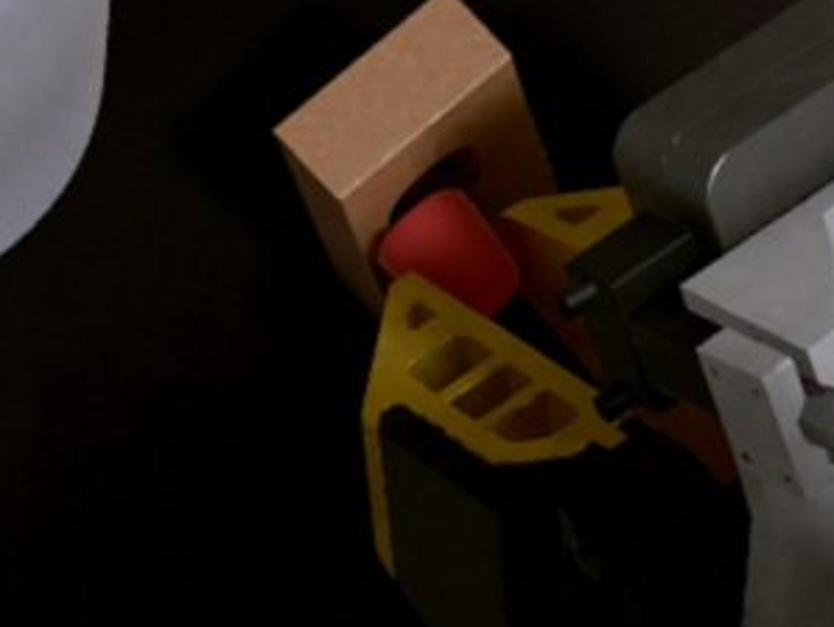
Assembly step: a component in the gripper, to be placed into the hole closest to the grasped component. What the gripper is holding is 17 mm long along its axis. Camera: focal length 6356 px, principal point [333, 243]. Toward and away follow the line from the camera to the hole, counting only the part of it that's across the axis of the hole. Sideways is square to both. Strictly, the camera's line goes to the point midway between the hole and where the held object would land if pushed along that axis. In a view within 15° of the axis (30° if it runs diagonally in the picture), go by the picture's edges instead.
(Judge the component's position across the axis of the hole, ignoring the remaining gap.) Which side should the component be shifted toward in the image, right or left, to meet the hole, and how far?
Right, 5.1 mm
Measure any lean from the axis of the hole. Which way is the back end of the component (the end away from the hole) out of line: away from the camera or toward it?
Away from the camera
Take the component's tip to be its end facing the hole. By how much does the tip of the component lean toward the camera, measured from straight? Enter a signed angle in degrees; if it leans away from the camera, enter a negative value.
3°
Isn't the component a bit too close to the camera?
Yes
